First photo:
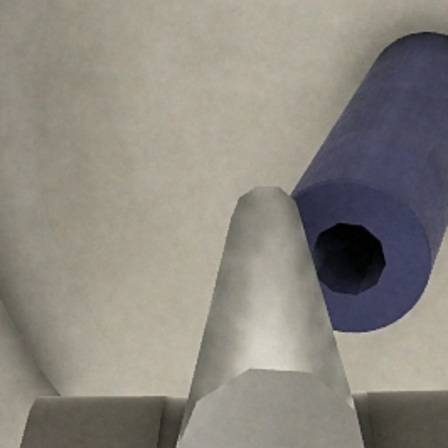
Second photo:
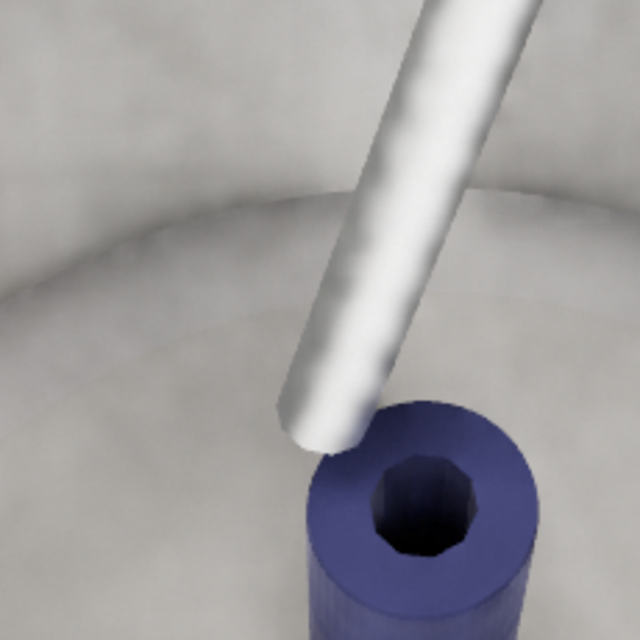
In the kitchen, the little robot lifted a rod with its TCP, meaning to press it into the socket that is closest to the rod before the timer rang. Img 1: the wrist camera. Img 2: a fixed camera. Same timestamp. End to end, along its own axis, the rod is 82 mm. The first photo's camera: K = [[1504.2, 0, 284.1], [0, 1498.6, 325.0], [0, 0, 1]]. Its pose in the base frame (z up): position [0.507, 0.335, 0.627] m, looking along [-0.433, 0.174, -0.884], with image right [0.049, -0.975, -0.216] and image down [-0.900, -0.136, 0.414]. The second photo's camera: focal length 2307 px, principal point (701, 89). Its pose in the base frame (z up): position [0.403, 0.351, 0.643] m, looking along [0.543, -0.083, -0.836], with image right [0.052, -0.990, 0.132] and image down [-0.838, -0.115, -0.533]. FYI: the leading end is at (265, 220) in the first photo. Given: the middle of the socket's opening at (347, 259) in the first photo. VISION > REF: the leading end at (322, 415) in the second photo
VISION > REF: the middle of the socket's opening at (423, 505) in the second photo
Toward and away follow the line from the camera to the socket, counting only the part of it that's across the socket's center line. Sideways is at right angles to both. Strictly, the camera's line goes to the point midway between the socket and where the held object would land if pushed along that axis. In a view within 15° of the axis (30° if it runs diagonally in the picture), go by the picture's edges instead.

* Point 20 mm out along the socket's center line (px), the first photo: (299, 360)
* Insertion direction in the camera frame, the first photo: [0.22, -0.41, 0.88]
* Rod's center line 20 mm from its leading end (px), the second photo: (411, 188)
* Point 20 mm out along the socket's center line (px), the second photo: (435, 363)
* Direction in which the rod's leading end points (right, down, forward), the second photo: [-0.34, 0.71, 0.61]
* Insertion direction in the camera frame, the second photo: [-0.13, 0.53, 0.84]
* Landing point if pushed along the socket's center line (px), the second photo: (323, 436)
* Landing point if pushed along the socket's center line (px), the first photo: (273, 207)

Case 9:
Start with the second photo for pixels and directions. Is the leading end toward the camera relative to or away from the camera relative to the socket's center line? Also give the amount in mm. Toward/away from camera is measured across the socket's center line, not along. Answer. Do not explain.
4 mm away

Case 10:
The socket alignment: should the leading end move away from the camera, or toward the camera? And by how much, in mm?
4 mm toward

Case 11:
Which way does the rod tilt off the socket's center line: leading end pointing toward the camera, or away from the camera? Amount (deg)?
16° toward

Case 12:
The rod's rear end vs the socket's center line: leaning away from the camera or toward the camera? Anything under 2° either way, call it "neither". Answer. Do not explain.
Away
